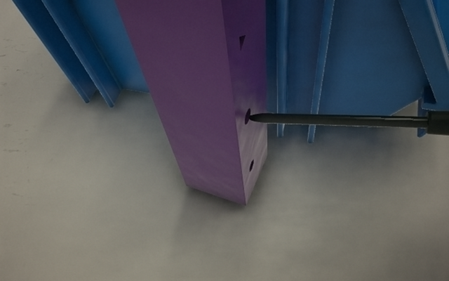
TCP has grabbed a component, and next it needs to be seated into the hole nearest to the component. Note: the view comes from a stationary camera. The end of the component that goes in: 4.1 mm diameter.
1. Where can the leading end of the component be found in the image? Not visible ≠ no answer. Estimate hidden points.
(249, 117)
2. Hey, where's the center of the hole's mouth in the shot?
(247, 116)
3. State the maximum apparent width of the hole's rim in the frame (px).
17
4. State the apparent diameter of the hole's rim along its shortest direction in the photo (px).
5
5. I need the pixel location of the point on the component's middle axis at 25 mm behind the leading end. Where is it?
(310, 119)
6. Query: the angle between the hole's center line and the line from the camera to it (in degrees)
74.4
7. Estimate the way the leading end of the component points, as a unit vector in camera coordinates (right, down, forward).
[-0.93, -0.05, 0.35]
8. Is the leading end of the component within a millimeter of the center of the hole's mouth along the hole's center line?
yes
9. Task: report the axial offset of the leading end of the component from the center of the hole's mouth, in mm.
0.7
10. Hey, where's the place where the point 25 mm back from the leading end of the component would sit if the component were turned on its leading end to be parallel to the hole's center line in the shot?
(309, 132)
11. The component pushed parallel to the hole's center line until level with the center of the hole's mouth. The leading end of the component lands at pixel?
(247, 117)
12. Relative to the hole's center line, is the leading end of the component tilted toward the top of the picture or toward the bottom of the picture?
down
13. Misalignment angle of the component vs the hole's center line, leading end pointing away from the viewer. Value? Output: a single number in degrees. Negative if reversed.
1.8
